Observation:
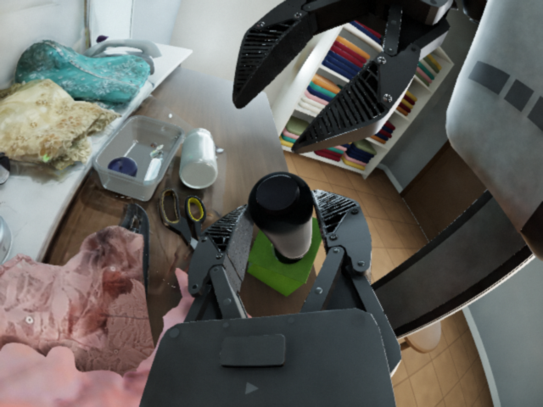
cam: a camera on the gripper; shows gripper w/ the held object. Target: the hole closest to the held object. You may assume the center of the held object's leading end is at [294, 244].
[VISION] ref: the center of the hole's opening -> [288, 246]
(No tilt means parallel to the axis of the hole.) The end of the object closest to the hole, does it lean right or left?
It leans right.
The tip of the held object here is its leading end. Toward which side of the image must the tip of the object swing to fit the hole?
Left
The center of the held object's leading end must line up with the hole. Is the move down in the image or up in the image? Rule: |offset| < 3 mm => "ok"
ok
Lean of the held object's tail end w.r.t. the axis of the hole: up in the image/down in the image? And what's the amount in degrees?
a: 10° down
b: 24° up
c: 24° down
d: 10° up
d
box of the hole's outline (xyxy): [271, 228, 306, 264]
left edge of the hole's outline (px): [271, 246]
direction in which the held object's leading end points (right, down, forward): [0.18, 0.43, 0.88]
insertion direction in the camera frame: [0.14, 0.28, 0.95]
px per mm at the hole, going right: 0.8
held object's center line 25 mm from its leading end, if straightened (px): [293, 242]
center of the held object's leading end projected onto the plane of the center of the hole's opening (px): [294, 244]
